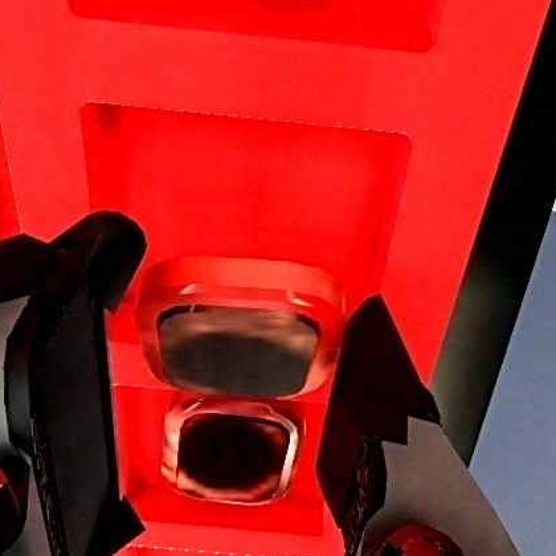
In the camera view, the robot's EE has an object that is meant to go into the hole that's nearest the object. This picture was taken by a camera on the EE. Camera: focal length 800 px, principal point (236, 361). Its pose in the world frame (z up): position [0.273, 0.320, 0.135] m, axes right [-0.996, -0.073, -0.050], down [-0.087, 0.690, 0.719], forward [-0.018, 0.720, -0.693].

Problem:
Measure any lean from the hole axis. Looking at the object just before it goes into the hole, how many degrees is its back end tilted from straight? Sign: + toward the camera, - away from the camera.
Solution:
-19°

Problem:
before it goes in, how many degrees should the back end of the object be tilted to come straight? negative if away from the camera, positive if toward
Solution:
+19°

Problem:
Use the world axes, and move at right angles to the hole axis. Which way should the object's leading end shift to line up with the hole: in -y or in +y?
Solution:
-y

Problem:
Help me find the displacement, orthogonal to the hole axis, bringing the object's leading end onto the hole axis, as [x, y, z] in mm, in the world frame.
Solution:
[0.8, -3.1, 0.0]

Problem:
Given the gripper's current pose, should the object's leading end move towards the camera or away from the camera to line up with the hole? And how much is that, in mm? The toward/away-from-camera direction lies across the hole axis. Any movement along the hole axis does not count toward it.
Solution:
towards, 3 mm

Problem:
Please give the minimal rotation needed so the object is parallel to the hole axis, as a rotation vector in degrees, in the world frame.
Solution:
[19, 1, 0]

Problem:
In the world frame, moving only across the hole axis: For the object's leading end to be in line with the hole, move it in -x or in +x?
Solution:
+x
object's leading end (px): (240, 308)
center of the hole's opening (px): (239, 251)
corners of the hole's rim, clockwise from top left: (79, 101), (424, 133), (361, 365), (97, 342)
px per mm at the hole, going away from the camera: 4.5
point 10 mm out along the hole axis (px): (237, 288)
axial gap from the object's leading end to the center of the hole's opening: 12 mm
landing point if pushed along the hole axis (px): (243, 265)
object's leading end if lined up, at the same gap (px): (236, 294)
